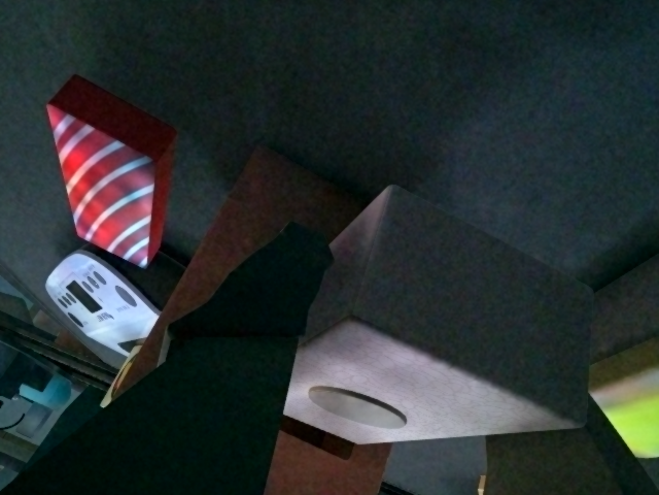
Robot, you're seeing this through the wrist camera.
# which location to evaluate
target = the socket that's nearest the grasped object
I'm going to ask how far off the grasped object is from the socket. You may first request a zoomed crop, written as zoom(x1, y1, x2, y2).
zoom(140, 85, 550, 495)
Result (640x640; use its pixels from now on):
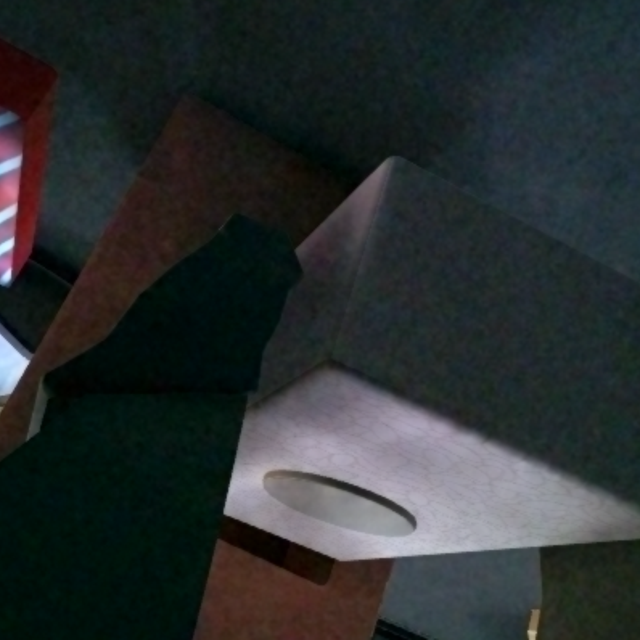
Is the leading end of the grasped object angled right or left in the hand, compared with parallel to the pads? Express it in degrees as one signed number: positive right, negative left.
4
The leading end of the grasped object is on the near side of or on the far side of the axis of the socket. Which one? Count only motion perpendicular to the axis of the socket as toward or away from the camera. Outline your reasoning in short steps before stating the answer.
Leading end at (264, 457), socket at (246, 462)
Gap along the axis ≈ 1.3 mm
Pushed straight in, it lands at (261, 458)
Its miss has a component of 15.9 px to the far side
Scale that way ≈ 5.83 px/mm
Offset = 15.9 / 5.83 = 2.7 mm
Final answer: Far side
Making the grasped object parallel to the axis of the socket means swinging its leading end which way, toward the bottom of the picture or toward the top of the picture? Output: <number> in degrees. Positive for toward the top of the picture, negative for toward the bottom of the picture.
1
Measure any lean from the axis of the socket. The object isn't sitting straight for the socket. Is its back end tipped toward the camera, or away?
Away
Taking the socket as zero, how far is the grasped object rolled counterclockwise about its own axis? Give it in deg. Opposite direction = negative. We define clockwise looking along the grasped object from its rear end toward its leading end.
3
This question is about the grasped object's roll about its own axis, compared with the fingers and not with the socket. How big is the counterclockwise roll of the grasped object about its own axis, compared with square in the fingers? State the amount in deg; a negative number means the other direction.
0
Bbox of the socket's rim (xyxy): [99, 341, 373, 588]
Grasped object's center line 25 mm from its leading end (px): (325, 431)
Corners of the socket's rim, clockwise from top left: (169, 341), (373, 443), (325, 588), (99, 484)
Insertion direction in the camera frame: [-0.35, 0.34, 0.87]
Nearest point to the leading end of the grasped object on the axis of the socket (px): (248, 461)
